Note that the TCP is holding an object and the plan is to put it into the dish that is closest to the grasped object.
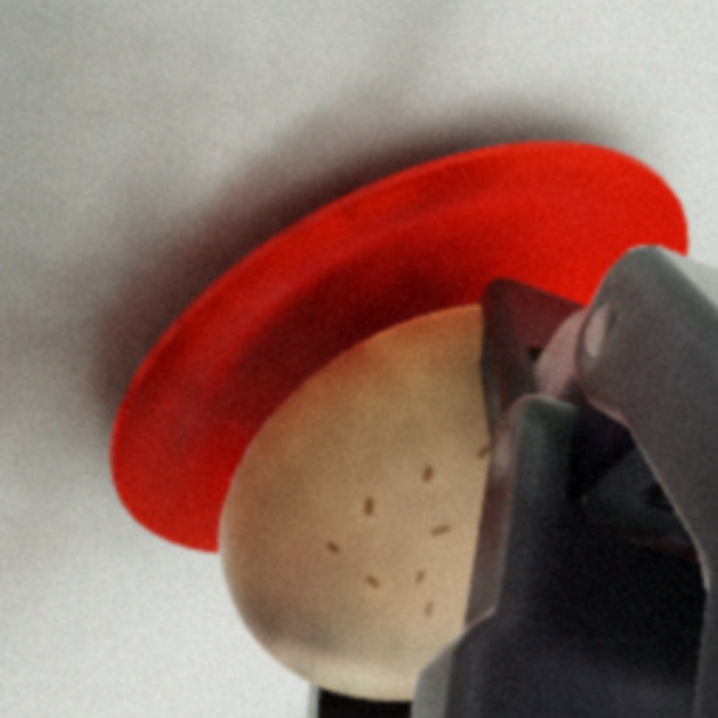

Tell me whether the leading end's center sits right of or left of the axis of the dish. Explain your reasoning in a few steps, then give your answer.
Leading end at (438, 481), dish at (415, 388)
Gap along the axis ≈ 16.4 mm
Pushed straight in, it lands at (393, 399)
Its miss has a component of 24.5 px left
Scale that way ≈ 6.16 px/mm
Offset = 24.5 / 6.16 = 4.0 mm
Answer: left

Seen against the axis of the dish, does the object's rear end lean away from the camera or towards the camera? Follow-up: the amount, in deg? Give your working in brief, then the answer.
If it were straight, the object would be seen about 67° from end-on
It's seen about 48° from end-on
Its rear end leans 67 - 48 = 19° towards the camera, so its leading end points away from the camera
Answer: towards, 19°
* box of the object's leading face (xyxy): [223, 300, 628, 629]
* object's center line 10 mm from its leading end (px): (462, 526)
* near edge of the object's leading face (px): (355, 335)
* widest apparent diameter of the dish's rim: 541 px
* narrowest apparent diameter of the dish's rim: 265 px
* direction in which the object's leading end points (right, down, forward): [-0.37, -0.57, 0.73]
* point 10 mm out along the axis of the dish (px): (442, 437)
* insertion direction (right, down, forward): [-0.45, -0.75, 0.48]
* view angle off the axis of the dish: 62°
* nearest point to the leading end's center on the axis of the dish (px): (461, 470)
